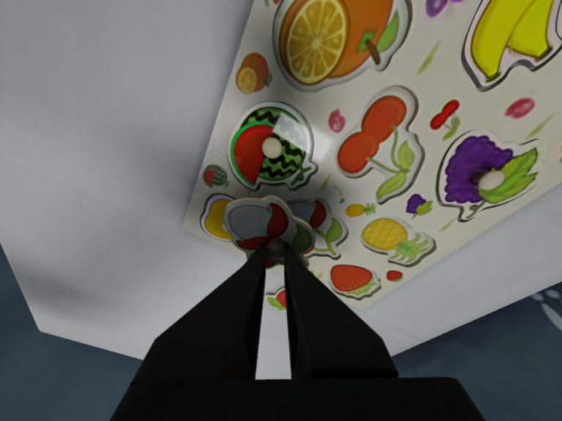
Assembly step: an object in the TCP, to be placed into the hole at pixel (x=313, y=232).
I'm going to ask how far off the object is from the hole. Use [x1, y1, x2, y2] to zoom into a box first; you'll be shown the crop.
[120, 70, 420, 370]
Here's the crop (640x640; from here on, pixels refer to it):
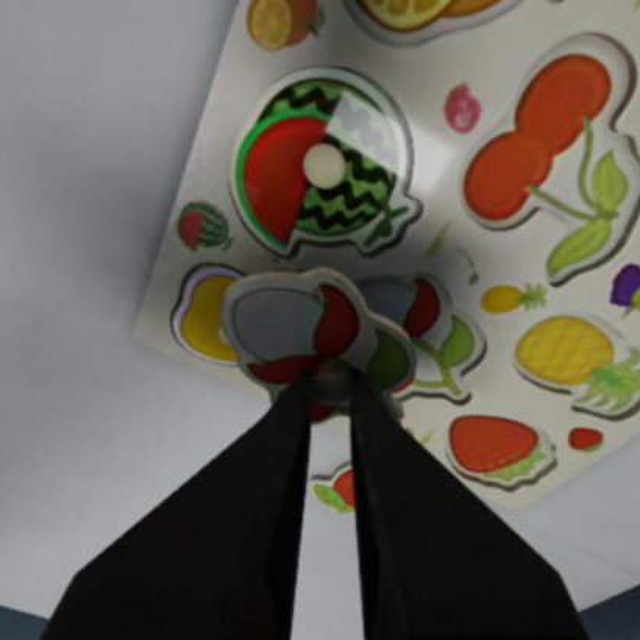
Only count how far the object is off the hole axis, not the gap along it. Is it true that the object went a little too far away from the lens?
No
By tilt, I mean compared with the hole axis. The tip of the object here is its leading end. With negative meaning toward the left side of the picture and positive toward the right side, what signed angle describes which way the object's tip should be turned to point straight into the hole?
+4°
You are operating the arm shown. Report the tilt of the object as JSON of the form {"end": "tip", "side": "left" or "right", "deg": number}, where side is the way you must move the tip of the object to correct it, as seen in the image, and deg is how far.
{"end": "tip", "side": "right", "deg": 4}
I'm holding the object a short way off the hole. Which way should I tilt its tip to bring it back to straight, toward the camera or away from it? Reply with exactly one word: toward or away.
away
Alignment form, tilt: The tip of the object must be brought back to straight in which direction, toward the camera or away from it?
The tip must be brought back 6° away from the camera.
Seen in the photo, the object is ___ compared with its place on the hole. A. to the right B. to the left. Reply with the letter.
B
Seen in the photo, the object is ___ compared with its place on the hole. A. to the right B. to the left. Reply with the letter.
B
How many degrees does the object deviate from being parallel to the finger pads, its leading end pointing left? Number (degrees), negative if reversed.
0
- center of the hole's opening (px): (413,346)
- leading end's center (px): (327,356)
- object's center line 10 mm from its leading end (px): (326,379)
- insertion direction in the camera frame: [0.07, -0.49, 0.87]
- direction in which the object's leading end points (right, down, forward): [-0.01, -0.57, 0.82]
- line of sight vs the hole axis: 37°
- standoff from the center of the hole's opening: 3.00 cm
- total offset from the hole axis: 3.68 cm
